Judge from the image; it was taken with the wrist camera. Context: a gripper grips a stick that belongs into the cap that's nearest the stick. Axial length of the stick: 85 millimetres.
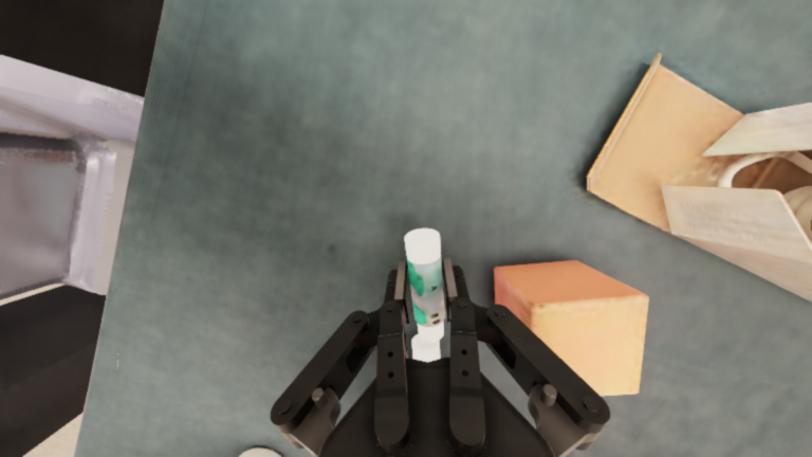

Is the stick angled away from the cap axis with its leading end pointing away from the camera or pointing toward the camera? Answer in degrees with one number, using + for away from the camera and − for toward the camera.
12
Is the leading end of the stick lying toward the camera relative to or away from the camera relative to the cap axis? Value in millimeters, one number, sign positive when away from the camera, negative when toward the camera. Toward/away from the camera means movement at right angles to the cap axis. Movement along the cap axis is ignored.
-11.3
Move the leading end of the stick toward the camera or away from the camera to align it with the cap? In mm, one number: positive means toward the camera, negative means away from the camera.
-11.3
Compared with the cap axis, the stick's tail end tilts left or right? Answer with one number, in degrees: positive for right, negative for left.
-1
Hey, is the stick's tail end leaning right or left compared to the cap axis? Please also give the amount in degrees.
left, 1°
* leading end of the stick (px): (431, 331)
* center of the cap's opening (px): (425, 340)
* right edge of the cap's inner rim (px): (437, 340)
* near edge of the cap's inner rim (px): (425, 348)
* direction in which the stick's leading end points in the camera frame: [0.11, 0.91, 0.41]
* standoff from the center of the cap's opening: 15.5 mm
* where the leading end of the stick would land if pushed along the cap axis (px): (432, 349)
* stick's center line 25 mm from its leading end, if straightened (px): (429, 302)
